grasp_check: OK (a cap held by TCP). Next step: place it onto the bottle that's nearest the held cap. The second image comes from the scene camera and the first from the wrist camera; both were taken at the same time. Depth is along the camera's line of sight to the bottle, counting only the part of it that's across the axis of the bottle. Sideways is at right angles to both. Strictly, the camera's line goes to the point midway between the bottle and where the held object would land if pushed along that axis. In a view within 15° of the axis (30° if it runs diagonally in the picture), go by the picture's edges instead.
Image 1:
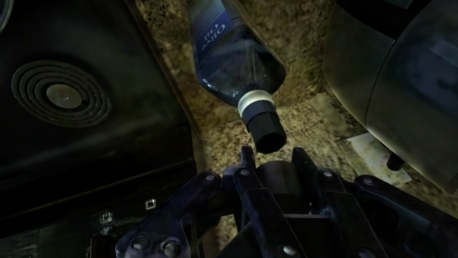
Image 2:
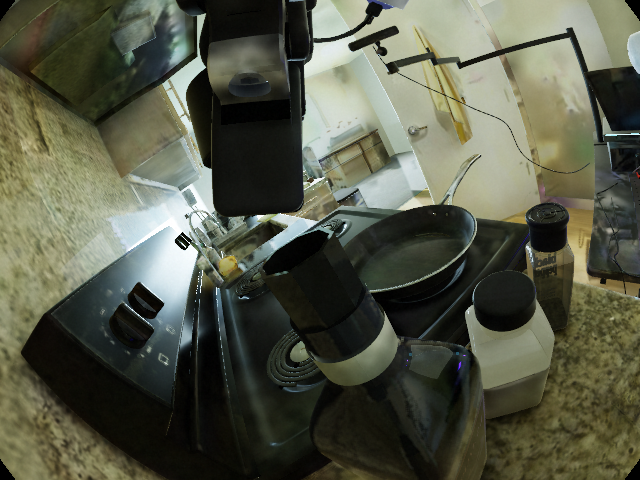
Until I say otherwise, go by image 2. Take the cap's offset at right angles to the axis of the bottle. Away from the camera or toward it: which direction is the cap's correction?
Toward the camera.

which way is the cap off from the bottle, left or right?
right

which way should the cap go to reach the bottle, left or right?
left

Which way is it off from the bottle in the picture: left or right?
Right

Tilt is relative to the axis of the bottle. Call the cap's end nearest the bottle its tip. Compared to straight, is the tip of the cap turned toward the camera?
Yes

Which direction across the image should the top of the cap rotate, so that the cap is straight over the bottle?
Left
